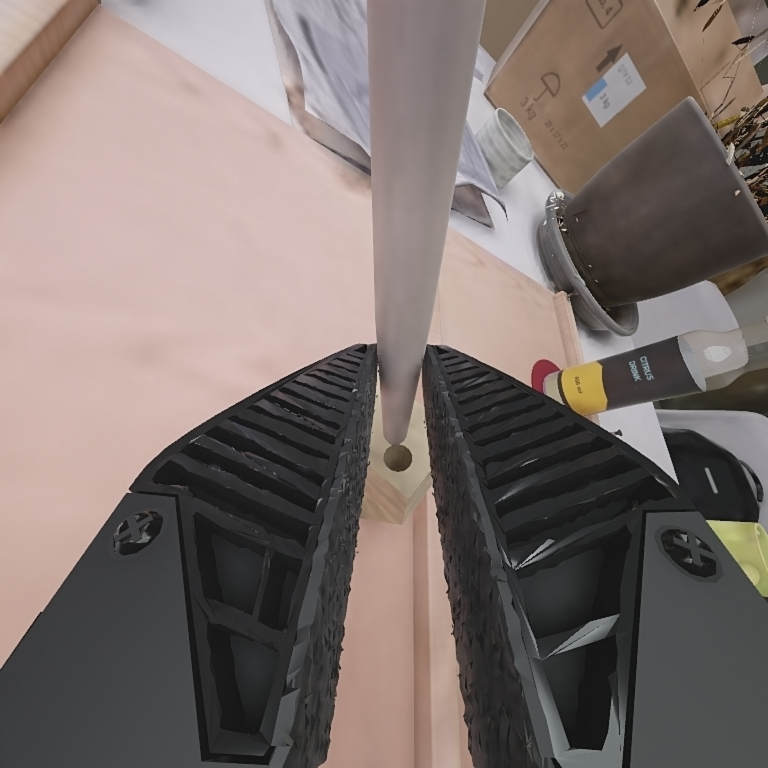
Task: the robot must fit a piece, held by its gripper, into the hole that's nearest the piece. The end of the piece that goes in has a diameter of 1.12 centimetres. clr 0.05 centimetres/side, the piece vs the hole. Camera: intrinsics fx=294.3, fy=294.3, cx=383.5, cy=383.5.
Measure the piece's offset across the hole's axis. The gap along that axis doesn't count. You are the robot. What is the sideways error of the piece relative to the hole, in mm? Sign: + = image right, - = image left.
-2.0 mm
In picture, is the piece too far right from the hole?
No
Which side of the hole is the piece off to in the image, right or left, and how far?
Left, 2.0 mm
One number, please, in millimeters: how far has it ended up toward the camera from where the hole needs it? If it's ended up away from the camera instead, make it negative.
-1.7 mm
